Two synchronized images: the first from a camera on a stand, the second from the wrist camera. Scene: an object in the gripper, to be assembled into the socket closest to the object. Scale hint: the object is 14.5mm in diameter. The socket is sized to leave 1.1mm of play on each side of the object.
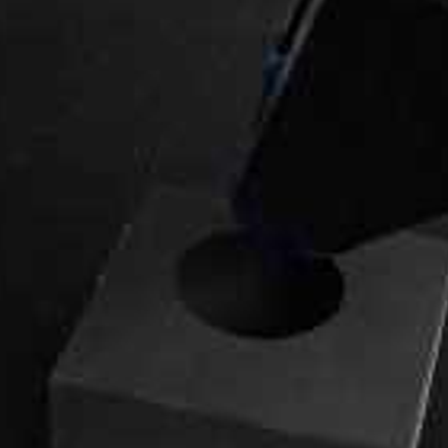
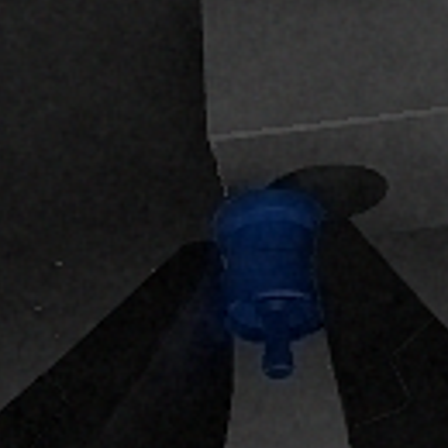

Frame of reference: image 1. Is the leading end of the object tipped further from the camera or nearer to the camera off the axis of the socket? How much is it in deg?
further, 1°

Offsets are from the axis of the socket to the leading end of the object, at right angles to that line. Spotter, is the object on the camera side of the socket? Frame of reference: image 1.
No

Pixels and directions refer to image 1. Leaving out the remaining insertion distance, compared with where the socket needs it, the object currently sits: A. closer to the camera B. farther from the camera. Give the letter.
B

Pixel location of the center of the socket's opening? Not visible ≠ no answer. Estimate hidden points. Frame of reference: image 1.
(259, 282)

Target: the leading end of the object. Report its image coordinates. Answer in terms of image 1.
(300, 212)

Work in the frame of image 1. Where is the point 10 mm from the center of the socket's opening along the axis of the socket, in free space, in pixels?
(267, 198)

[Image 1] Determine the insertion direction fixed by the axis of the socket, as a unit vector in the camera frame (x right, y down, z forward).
[-0.06, 0.74, 0.67]

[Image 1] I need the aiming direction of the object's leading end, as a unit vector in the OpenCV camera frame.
[-0.18, 0.71, 0.68]

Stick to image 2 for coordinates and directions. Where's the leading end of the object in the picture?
(269, 218)

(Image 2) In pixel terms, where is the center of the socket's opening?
(325, 194)

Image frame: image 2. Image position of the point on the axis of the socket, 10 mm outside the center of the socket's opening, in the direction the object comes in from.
(332, 263)

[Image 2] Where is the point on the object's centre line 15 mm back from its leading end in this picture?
(275, 320)

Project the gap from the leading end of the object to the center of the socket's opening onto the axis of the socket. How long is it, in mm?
3.6 mm

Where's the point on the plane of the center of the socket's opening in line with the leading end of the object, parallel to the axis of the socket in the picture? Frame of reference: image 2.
(267, 193)

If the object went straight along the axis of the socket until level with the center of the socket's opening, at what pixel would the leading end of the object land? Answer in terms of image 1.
(296, 241)

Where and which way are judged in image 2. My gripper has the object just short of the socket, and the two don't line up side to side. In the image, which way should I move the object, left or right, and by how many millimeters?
Right, 7.5 mm

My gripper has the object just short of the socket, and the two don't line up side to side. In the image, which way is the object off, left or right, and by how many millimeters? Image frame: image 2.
Left, 7.5 mm

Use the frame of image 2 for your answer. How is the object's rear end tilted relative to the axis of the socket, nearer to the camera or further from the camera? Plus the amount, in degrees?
nearer, 8°
